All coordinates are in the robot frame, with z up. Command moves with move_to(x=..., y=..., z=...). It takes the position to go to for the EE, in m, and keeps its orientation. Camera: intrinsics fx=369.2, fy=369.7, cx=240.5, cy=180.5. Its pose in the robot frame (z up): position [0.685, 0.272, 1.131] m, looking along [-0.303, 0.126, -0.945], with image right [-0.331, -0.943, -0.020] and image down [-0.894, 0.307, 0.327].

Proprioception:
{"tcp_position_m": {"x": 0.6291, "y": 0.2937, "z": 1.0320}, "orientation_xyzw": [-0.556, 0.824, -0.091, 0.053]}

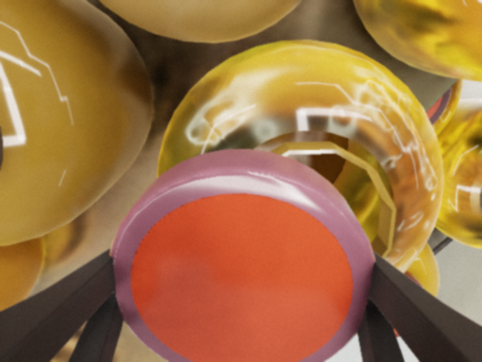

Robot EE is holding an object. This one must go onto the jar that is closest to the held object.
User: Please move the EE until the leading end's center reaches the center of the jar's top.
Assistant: move_to(x=0.6201, y=0.2713, z=1.0098)
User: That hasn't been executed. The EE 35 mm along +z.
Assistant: move_to(x=0.6291, y=0.2937, z=1.0670)
